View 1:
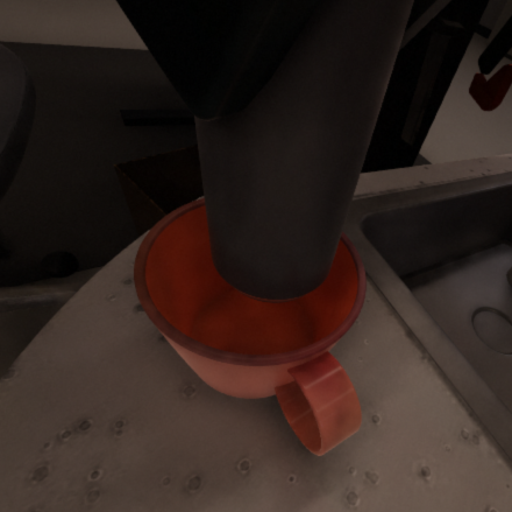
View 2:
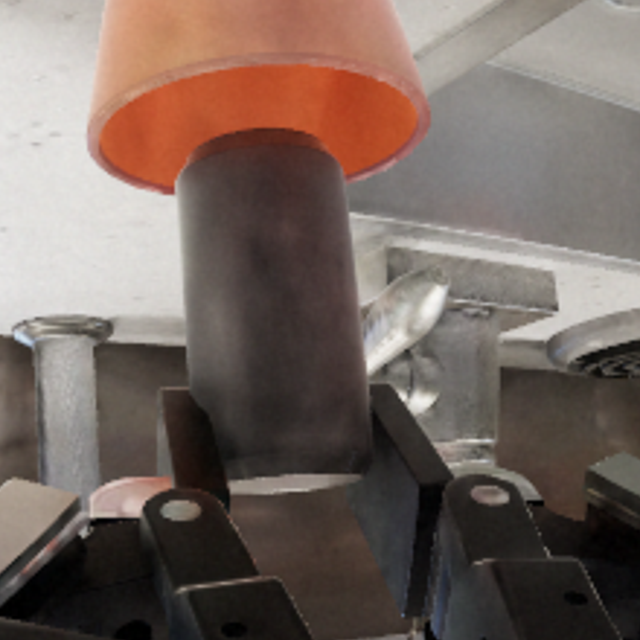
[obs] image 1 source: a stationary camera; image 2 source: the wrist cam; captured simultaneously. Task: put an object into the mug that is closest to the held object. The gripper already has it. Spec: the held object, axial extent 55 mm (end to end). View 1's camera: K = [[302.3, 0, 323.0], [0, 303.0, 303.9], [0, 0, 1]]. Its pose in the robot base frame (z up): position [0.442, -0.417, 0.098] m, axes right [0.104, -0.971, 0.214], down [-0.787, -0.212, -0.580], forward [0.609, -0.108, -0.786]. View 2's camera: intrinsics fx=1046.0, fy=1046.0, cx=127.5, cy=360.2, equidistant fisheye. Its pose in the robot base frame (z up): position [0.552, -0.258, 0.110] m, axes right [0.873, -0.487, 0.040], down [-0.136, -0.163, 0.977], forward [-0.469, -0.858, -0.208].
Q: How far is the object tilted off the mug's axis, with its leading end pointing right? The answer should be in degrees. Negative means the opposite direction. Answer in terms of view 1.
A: 1
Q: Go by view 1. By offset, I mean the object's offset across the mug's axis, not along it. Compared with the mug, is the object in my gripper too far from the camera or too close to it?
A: It's too close to the camera.
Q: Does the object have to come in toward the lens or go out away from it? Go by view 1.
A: out
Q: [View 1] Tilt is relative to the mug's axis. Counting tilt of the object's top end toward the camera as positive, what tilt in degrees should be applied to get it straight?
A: 2°
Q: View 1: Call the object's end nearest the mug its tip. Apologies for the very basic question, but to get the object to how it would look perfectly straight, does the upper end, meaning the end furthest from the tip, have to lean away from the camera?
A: No
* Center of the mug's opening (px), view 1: (260, 260)
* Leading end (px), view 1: (272, 265)
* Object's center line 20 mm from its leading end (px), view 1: (279, 194)
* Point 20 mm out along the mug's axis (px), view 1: (265, 192)
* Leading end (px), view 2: (257, 158)
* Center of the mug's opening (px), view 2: (259, 140)
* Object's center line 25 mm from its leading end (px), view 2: (271, 300)
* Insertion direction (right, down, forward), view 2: [-0.04, -0.98, 0.21]
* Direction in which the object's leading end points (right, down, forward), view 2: [-0.05, -0.97, 0.24]
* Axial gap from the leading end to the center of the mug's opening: 1.4 mm
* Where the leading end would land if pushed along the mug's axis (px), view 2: (256, 150)
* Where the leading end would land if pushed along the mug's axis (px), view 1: (272, 269)
